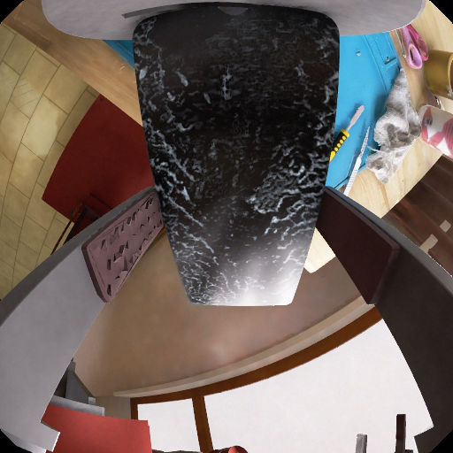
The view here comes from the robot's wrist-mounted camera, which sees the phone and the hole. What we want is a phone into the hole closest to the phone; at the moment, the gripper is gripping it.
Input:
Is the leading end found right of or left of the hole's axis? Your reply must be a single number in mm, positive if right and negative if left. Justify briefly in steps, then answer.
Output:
Leading end at (234, 5), hole at (234, 4)
Gap along the axis ≈ 1.1 mm
Pushed straight in, it lands at (234, 2)
Its miss has a component of 0.7 px left
Scale that way ≈ 2.98 px/mm
Offset = 0.7 / 2.98 = 0.2 mm
Answer: -0.2

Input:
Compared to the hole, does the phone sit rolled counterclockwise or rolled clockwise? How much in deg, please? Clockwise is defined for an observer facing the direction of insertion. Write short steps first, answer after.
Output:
Across its leading end, its midline runs from (141, 19) to (328, 14)
Matched to the hole, that would run from (134, 14) to (319, 19)
So it's rolled about 13° counterclockwise
Answer: 13° counterclockwise

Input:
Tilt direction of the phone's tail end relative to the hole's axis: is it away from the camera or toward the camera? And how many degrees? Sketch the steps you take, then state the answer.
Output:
If it were straight, the phone would be seen about 68° from end-on
It's seen about 67° from end-on
Its tail end leans 68 - 67 = 1° toward the camera, so its leading end points away from the camera
Answer: 1° toward

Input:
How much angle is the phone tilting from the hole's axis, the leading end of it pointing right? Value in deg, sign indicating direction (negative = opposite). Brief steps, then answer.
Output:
Leading end at (234, 5)
50 mm back along its center line: (239, 135)
If it were straight, that would be at (238, 134)
The difference has a component of 0.5 px right
At about 2.71 px/mm, that's 0.5 / 2.71 = 0.2 mm
Its tail end leans asin(0.2 / 50) = 0° that way
Answer: 0
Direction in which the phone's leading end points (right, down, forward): [-0.04, -0.79, -0.61]
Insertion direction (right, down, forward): [-0.04, -0.78, -0.62]
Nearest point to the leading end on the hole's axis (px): (235, 7)
